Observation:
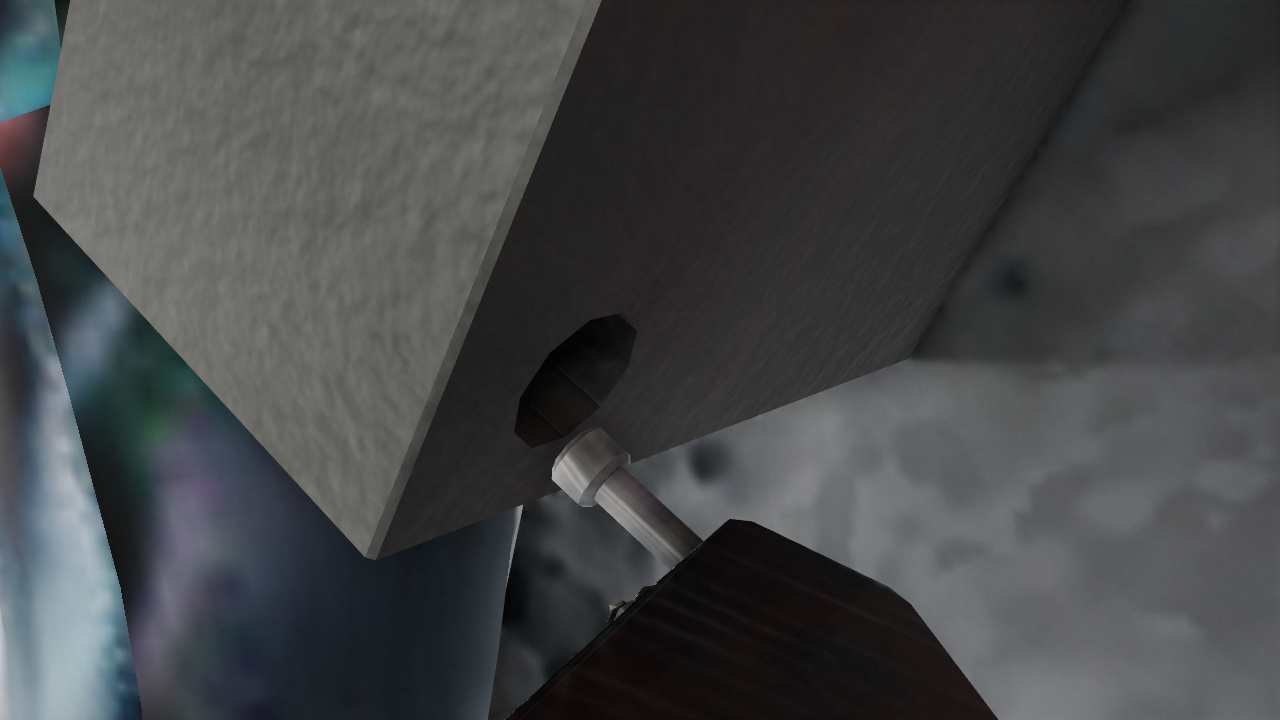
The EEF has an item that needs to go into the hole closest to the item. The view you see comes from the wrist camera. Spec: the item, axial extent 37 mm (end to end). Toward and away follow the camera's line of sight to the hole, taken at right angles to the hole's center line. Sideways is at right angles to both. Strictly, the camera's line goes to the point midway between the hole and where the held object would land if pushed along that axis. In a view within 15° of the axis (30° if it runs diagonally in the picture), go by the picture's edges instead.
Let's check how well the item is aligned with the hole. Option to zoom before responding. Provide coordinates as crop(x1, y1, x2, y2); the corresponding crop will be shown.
crop(370, 240, 790, 660)
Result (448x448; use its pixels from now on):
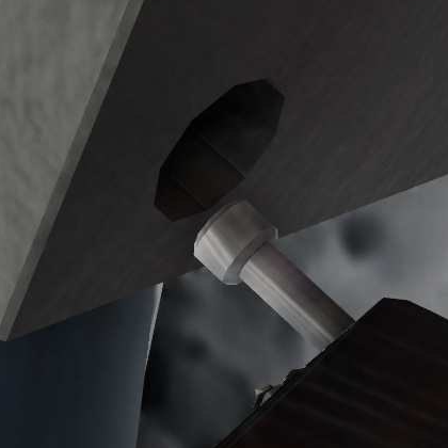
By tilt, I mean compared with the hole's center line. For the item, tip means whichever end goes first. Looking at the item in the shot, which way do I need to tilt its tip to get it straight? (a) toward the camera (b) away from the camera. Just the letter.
b
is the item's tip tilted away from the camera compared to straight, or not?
no
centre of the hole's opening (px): (220, 150)
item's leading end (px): (216, 224)
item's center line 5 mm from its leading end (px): (282, 285)
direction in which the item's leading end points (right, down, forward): [-0.72, -0.63, 0.28]
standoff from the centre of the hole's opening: 0.0029 m
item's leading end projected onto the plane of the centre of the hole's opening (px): (181, 191)
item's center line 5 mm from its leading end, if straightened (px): (279, 282)
